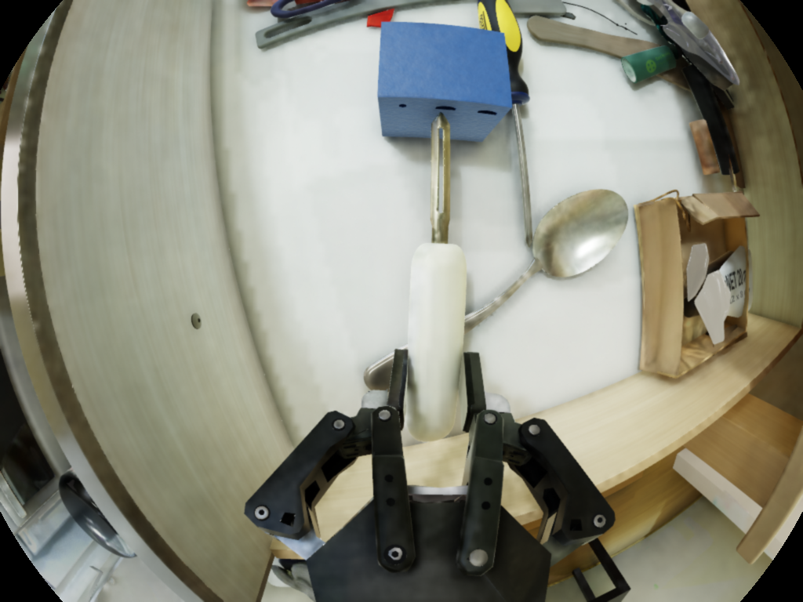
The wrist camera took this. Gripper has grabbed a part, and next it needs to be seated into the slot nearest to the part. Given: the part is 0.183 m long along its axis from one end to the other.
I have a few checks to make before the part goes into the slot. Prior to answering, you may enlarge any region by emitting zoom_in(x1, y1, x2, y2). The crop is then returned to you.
zoom_in(380, 80, 480, 180)
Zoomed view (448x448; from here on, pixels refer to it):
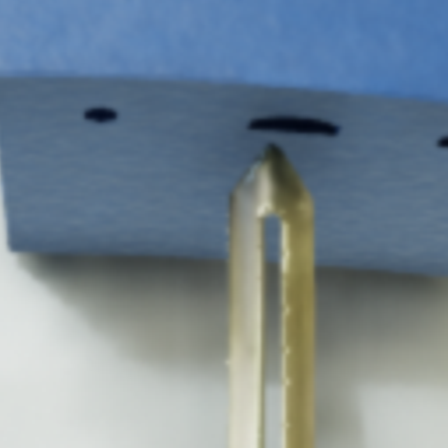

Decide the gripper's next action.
Move the part 3 mm right and 2 mm toward the camera. Then guide it straight in.
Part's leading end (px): x=272, y=145
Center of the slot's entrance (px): x=295, y=124
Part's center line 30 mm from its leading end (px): x=270, y=381
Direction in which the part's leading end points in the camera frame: [0.03, -0.98, -0.19]
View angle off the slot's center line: 64°
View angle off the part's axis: 66°
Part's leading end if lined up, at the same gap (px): x=295, y=139
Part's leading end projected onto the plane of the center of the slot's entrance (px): x=272, y=131
